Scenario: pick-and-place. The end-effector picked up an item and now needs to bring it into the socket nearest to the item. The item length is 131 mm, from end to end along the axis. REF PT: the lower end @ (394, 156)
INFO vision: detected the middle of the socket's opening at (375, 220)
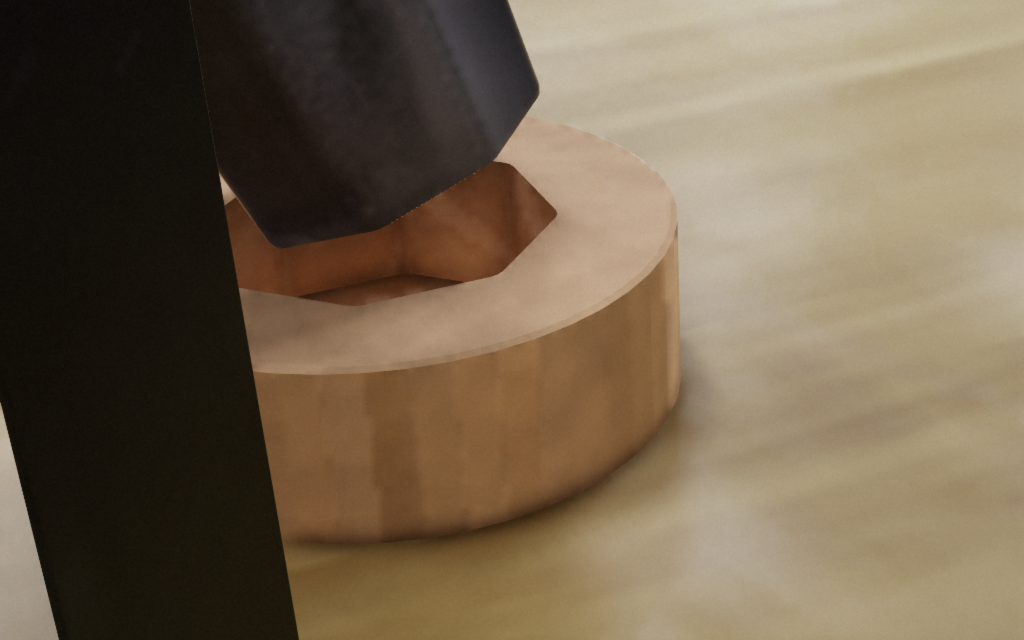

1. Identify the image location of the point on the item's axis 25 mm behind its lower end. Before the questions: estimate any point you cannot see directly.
(323, 25)

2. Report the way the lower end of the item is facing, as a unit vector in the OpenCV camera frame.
[0.42, 0.79, 0.46]

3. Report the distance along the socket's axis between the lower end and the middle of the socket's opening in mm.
9 mm

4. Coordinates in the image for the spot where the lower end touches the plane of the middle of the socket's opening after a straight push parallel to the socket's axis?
(399, 207)

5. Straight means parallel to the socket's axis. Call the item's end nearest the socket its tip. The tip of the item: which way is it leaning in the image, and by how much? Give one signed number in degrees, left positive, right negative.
-21°

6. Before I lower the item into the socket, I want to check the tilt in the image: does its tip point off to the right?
Yes

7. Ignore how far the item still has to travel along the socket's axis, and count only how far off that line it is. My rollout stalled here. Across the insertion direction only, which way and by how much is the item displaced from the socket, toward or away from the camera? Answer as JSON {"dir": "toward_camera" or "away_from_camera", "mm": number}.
{"dir": "away_from_camera", "mm": 4}

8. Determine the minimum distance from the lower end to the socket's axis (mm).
6 mm
